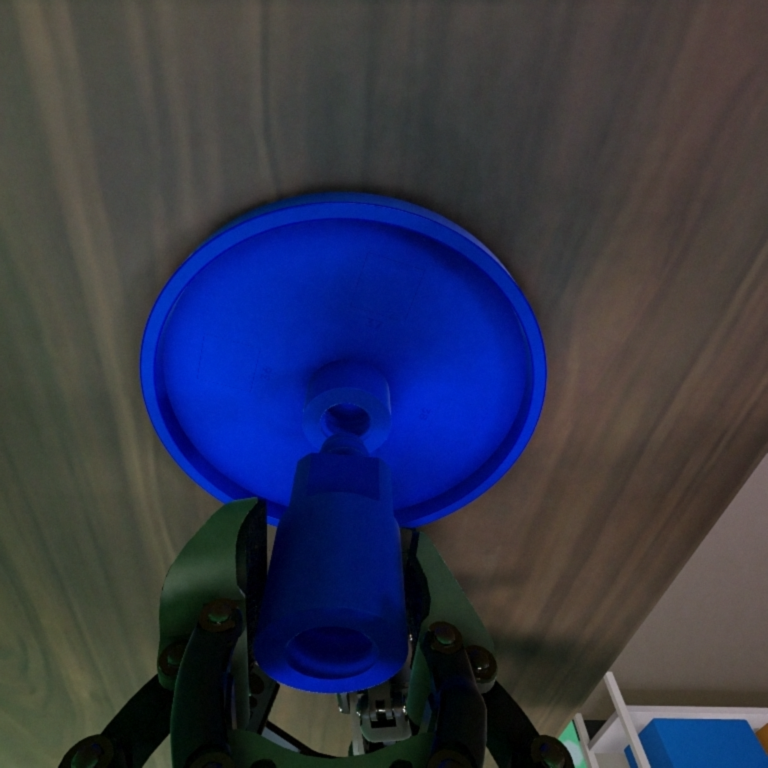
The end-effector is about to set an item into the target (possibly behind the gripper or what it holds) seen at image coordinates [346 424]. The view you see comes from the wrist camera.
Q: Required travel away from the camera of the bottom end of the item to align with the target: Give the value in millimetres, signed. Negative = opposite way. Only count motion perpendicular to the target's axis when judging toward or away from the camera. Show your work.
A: Leading end at (344, 446), target at (346, 424)
Gap along the axis ≈ 24.3 mm
Pushed straight in, it lands at (346, 412)
Its miss has a component of 12.6 px toward the camera
Scale that way ≈ 1.65 px/mm
Offset = 12.6 / 1.65 = 7.6 mm
So: 7.6
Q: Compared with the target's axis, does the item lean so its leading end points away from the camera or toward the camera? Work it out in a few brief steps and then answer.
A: Leading end at (344, 446)
50 mm back along its center line: (338, 537)
If it were straight, that would be at (339, 540)
The difference has a component of 3.0 px toward the camera
At about 1.88 px/mm, that's 3.0 / 1.88 = 1.6 mm
Its tail end leans asin(1.6 / 50) = 2° that way, so its leading end points away from the camera
So: away
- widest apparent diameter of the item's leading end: 41 px
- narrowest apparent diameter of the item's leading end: 32 px
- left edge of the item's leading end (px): (324, 445)
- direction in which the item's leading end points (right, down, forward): [-0.03, -0.53, 0.85]
